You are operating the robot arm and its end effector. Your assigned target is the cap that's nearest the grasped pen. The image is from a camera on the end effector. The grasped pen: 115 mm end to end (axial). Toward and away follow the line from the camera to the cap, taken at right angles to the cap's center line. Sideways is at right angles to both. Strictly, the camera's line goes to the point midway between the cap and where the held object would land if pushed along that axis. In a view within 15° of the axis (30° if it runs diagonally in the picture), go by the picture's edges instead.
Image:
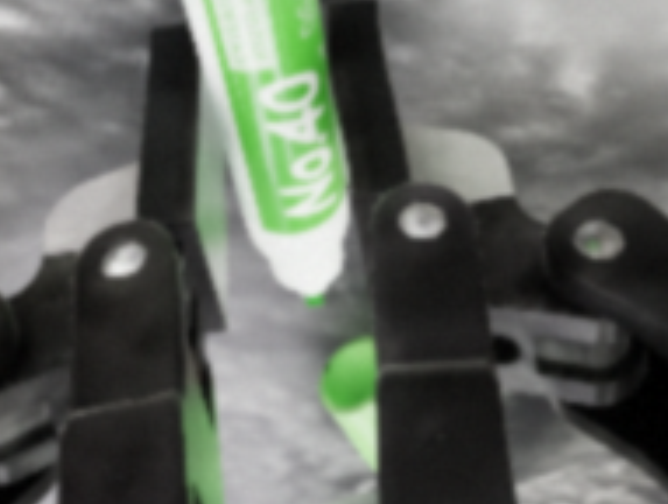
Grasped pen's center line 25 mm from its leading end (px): (298, 222)
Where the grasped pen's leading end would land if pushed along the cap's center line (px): (380, 370)

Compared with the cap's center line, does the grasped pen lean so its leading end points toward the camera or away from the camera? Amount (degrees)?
23.6 degrees away

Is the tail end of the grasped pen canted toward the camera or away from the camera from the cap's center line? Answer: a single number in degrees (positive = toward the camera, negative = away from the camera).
23.6

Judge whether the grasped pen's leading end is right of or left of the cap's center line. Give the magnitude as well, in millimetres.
3.8 mm right

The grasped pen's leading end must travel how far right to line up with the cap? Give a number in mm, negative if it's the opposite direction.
-3.8
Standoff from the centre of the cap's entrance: 23.2 mm

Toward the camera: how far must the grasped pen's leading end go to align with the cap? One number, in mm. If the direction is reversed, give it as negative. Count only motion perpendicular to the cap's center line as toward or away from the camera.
-3.8

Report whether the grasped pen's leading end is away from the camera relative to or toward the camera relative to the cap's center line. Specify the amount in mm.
3.8 mm toward
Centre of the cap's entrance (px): (354, 374)
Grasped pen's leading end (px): (315, 298)
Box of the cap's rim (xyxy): [324, 343, 385, 407]

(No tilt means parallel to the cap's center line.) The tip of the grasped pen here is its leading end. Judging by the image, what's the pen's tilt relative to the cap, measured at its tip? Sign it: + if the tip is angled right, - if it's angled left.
-13.7°

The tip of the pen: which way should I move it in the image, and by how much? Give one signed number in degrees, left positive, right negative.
-13.7°
